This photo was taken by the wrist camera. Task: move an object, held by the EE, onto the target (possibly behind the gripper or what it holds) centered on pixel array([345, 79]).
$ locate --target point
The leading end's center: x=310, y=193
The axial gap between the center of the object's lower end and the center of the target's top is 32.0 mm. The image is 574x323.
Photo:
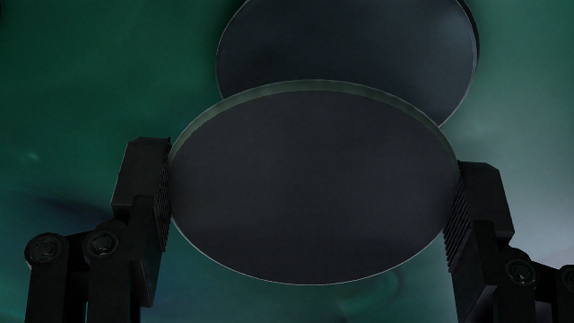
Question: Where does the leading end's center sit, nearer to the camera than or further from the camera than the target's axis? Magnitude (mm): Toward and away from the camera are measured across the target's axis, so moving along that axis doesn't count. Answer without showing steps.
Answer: Further, 2.9 mm

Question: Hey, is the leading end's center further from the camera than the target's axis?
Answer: Yes

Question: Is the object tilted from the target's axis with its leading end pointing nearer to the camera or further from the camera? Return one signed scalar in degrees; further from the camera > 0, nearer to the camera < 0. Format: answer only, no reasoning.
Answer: +5

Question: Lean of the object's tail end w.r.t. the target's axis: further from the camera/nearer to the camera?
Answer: Nearer

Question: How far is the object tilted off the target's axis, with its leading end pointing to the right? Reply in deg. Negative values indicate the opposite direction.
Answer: 0

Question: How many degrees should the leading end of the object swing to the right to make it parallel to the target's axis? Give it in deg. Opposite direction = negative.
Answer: 0

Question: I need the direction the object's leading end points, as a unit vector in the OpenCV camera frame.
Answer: [0.01, -0.71, 0.71]

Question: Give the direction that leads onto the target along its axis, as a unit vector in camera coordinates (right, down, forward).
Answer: [0.00, -0.77, 0.64]

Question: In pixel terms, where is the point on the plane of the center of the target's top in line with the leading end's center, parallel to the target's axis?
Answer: x=307, y=90

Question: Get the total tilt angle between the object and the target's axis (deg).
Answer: 5 degrees
